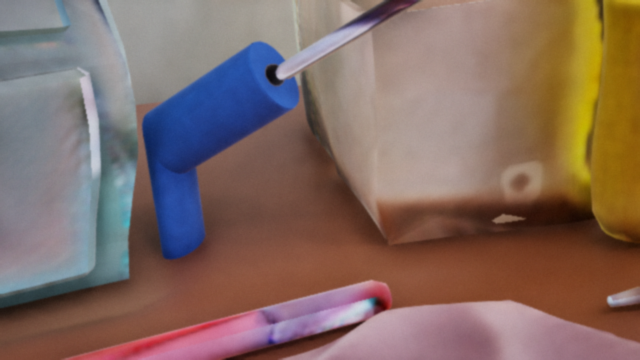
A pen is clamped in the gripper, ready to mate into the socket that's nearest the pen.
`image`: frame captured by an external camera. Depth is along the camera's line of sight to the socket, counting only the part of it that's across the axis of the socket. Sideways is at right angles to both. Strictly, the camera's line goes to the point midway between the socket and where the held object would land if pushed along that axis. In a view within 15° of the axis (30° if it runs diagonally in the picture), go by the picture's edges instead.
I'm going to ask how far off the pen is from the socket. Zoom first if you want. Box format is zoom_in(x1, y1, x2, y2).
zoom_in(190, 0, 370, 180)
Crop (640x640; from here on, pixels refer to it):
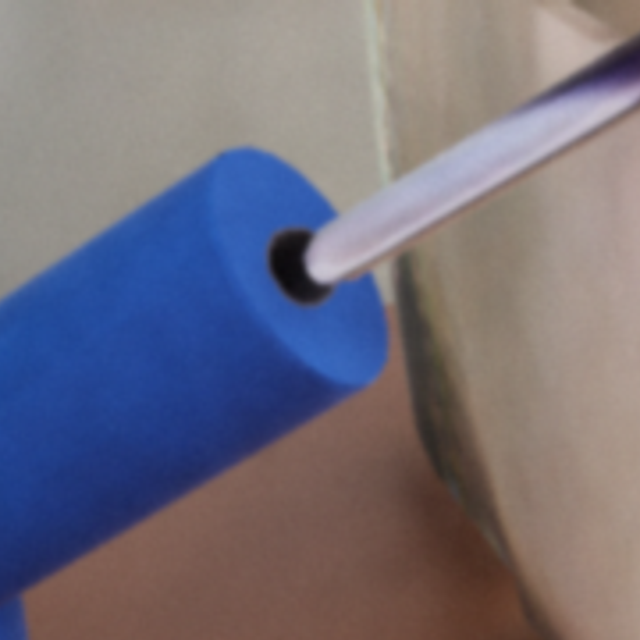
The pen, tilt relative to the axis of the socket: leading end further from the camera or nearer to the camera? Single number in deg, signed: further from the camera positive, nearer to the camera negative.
-4
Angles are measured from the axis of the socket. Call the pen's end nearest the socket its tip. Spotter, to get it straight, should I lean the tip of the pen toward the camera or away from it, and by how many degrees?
Away from the camera, 4°
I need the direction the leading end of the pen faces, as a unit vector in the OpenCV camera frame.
[-0.81, 0.44, 0.39]
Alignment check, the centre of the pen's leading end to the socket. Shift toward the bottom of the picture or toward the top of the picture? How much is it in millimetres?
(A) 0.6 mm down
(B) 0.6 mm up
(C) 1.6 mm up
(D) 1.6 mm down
B
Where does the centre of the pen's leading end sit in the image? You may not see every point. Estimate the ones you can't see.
(321,264)
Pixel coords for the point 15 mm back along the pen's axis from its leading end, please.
(488,160)
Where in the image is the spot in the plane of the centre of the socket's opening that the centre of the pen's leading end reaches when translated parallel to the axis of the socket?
(286,286)
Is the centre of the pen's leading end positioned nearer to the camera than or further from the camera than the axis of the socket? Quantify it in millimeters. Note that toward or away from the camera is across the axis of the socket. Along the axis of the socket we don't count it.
4.0 mm nearer
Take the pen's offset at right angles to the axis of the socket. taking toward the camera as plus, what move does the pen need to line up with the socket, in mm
-4.0 mm
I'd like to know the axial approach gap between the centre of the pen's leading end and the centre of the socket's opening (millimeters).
3.4
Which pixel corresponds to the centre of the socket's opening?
(302,265)
